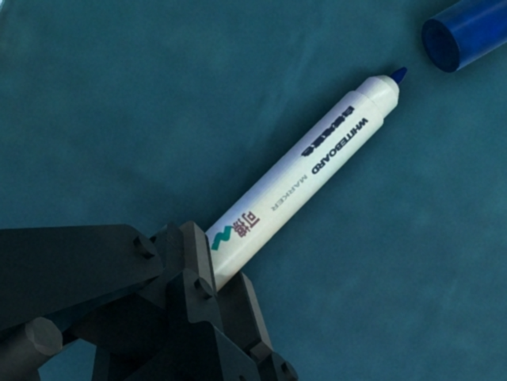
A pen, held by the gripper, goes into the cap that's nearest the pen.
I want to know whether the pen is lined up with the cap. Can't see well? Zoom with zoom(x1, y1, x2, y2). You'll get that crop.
zoom(307, 0, 507, 200)
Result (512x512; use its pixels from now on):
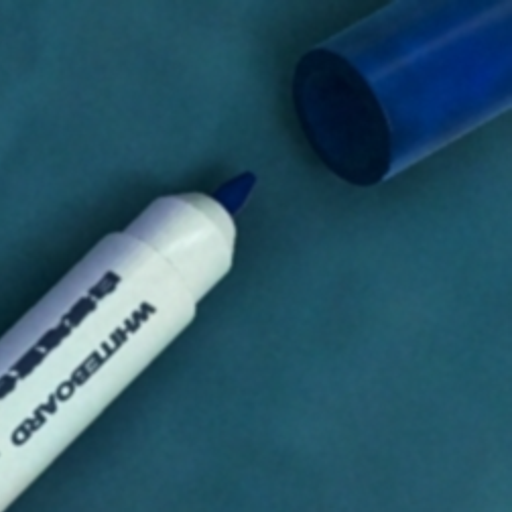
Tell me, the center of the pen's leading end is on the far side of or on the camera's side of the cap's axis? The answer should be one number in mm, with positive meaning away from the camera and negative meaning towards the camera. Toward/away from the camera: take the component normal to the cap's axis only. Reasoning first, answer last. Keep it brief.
Leading end at (250, 176), cap at (338, 120)
Gap along the axis ≈ 11.4 mm
Pushed straight in, it lands at (323, 135)
Its miss has a component of 20.4 px away from the camera
Scale that way ≈ 4.12 px/mm
Offset = 20.4 / 4.12 = 5.0 mm
So: +5.0
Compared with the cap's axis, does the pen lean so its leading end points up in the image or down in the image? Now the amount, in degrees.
14° up
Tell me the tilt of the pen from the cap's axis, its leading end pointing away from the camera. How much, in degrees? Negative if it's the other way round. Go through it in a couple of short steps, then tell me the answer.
If it were straight, the pen would be seen about 65° from end-on
It's seen about 59° from end-on
Its rear end leans 65 - 59 = 6° towards the camera, so its leading end points away from the camera
So: +6
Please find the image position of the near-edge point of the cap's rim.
(365, 104)
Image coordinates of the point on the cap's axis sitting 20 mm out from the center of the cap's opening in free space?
(205, 195)
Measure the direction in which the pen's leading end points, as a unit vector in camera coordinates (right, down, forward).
[0.71, -0.69, 0.15]
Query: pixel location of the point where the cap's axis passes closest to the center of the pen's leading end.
(263, 163)
